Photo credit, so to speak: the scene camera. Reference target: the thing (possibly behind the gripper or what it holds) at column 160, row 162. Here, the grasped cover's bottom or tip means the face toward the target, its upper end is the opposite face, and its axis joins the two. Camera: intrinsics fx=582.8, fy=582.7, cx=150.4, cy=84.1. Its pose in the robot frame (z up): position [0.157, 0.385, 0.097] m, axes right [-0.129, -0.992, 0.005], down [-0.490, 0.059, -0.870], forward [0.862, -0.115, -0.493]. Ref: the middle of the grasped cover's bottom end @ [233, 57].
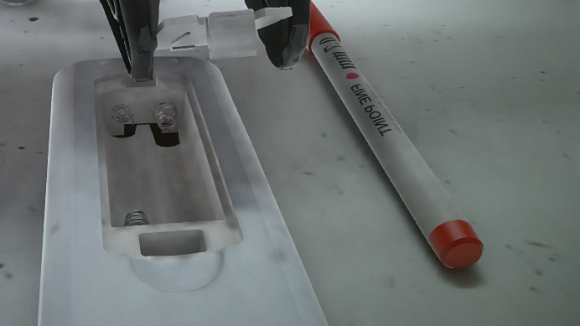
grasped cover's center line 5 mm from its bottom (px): [230, 31]
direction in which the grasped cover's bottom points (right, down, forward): [0.10, 1.00, -0.01]
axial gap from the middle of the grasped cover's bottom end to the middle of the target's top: 25 mm
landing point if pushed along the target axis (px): [224, 163]
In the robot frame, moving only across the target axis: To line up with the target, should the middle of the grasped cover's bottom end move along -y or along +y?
+y
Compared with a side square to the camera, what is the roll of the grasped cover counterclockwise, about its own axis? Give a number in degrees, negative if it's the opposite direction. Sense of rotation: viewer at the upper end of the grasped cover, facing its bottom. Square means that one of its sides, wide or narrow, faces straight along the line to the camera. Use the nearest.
+14.4
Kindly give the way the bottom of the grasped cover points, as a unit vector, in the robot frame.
[-0.51, -0.04, -0.86]
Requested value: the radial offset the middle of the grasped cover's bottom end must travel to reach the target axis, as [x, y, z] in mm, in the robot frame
[1.8, 13.4, 0.0]
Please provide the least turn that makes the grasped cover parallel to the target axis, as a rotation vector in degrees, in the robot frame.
[2, -31, 0]
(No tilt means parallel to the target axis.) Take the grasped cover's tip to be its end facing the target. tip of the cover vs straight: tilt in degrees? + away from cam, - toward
-29.6°
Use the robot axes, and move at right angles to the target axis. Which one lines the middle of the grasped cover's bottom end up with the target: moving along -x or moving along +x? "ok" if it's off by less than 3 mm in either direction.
ok
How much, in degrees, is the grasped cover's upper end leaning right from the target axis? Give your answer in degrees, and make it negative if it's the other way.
-8.6
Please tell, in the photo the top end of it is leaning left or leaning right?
left
